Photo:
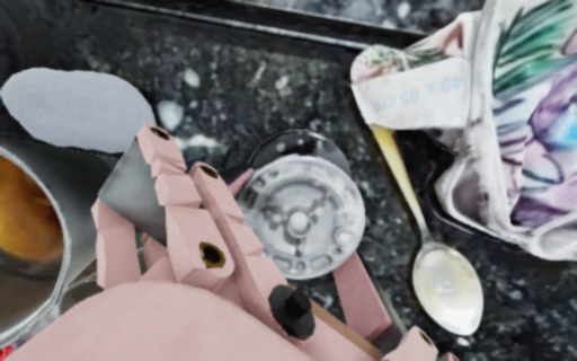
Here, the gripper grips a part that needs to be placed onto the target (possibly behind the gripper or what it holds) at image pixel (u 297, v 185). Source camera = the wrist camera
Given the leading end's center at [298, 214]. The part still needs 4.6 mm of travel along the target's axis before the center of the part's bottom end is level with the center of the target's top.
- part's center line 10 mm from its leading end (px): [298, 220]
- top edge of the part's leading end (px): [299, 153]
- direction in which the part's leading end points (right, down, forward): [0.03, -0.22, 0.98]
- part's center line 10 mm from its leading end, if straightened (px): [298, 219]
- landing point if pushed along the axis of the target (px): [298, 212]
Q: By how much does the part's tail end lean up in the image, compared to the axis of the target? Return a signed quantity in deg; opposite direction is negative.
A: -3
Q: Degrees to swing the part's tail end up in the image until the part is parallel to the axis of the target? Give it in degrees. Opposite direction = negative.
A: 3
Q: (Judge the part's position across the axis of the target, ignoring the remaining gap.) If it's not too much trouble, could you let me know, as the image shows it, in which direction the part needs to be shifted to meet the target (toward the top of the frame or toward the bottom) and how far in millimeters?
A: Toward the top of the frame, 18 mm
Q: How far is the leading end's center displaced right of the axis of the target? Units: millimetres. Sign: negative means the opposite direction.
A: 1
